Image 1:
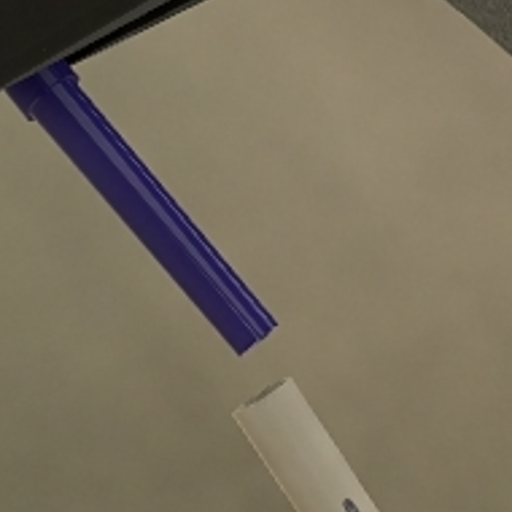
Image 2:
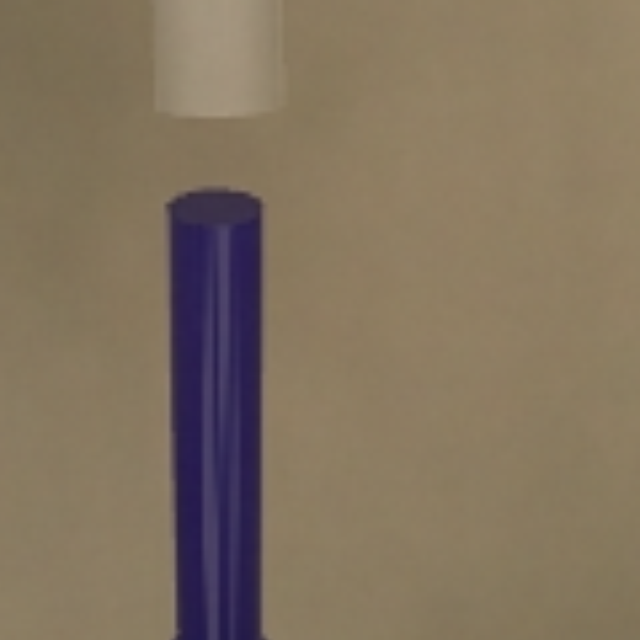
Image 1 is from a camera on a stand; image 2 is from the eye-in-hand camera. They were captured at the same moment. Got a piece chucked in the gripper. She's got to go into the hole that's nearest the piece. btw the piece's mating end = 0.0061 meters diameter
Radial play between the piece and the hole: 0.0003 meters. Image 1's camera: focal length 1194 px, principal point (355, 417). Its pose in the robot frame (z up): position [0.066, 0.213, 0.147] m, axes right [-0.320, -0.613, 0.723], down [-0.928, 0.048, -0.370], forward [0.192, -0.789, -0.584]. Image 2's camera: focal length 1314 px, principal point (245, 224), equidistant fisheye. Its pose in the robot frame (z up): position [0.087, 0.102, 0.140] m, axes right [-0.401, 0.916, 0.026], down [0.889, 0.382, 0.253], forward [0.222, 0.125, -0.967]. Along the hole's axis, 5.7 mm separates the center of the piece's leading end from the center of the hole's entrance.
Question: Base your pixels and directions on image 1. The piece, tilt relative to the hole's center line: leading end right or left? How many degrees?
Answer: right, 7°
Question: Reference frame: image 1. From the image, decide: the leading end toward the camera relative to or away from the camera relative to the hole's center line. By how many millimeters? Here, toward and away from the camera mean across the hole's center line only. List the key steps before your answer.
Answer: Image 1: leading end at (259, 341), hole at (261, 395)
Image 2: leading end at (215, 207), hole at (219, 106)
Let g be the gap along the axis, d the offset away from image 1's camera, and s the offset to the right in image 1
s ≈ 3.3 mm
In image 1 it looks 5.4 mm out along the axis: 1.0 g + 0.1 d = 5.4
In image 2 it looks -0.4 mm across the axis (right is positive): -0.78 d - 0.62 s = -0.4
Solving: g = 5.6 mm, d = -2.1 mm
=> toward, 2.1 mm
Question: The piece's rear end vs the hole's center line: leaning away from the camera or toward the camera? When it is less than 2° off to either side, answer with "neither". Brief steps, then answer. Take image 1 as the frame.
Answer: If it were straight, the piece would be seen about 87° from end-on
It's seen about 93° from end-on
Its rear end leans 93 - 87 = 6° away from the camera, so its leading end points toward the camera
=> away
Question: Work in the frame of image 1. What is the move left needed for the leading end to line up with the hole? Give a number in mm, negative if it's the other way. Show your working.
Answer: Leading end at (259, 341), hole at (261, 395)
Gap along the axis ≈ 5.7 mm
Pushed straight in, it lands at (285, 381)
Its miss has a component of 28.1 px right
Scale that way ≈ 8.49 px/mm
Offset = 28.1 / 8.49 = 3.3 mm
=> 3.3
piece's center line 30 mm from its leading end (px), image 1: (90, 141)
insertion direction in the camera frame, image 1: [0.54, 0.83, 0.16]
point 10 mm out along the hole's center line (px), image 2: (221, 257)
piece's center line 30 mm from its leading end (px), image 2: (218, 587)
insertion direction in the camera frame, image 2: [-0.01, -0.97, -0.25]
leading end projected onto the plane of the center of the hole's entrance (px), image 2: (213, 116)
